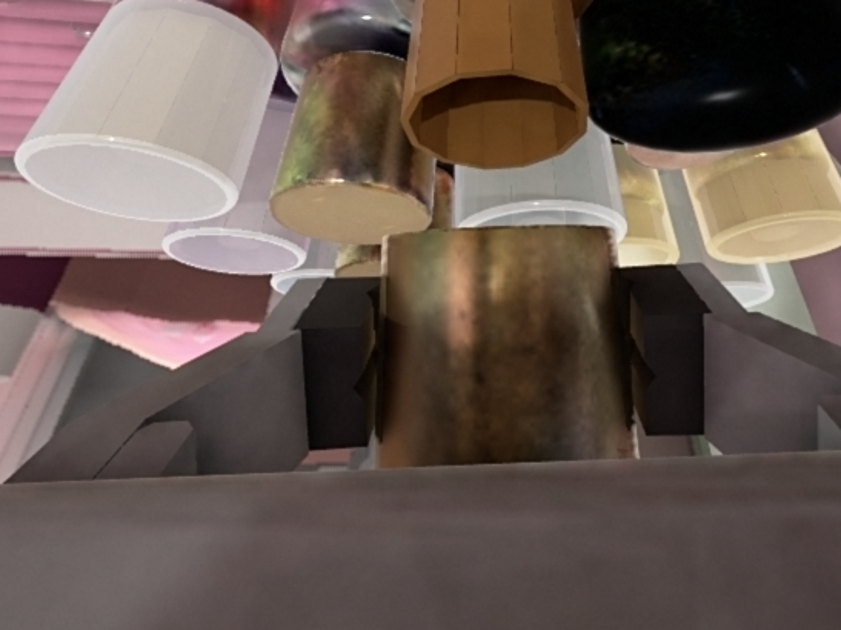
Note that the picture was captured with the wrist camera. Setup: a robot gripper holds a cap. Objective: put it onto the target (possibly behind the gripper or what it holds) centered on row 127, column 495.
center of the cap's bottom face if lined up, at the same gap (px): (498, 213)
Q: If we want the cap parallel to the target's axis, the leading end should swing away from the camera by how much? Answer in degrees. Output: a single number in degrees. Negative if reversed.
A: 17
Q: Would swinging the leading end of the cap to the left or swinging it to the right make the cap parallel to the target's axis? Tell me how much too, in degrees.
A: 0°
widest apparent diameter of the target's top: 187 px
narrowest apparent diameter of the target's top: 100 px
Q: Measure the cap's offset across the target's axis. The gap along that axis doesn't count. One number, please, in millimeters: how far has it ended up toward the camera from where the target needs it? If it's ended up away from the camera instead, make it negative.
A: -8.9 mm
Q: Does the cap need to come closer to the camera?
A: Yes.
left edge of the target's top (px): (401, 130)
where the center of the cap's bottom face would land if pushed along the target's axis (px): (496, 151)
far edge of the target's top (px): (497, 170)
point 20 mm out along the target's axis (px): (499, 237)
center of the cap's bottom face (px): (499, 233)
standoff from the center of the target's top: 16.2 mm
